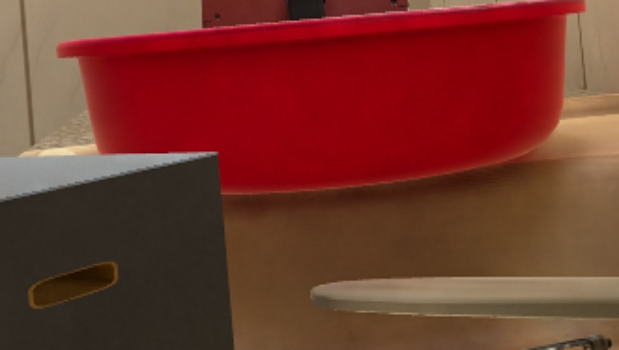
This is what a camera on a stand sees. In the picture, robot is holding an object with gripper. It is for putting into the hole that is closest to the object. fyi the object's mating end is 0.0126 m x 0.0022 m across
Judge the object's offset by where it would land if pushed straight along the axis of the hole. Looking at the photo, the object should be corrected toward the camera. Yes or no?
Yes
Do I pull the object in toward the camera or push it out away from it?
Pull it in toward the camera, 5.5 mm.
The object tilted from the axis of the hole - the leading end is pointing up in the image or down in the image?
Down
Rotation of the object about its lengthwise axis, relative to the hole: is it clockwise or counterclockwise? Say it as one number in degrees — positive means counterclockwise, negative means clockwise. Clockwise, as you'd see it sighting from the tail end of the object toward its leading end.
-1
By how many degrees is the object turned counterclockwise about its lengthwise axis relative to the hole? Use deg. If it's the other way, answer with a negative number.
-1
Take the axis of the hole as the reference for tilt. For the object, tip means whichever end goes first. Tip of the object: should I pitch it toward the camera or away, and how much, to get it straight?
Away, 3°
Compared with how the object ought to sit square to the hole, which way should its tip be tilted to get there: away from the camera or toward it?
Away from the camera
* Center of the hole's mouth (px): (75, 284)
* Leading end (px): (314, 293)
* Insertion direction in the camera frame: [-0.84, 0.09, 0.54]
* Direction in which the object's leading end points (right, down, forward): [-0.87, 0.11, 0.49]
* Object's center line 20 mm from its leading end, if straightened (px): (471, 301)
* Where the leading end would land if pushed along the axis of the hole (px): (107, 283)
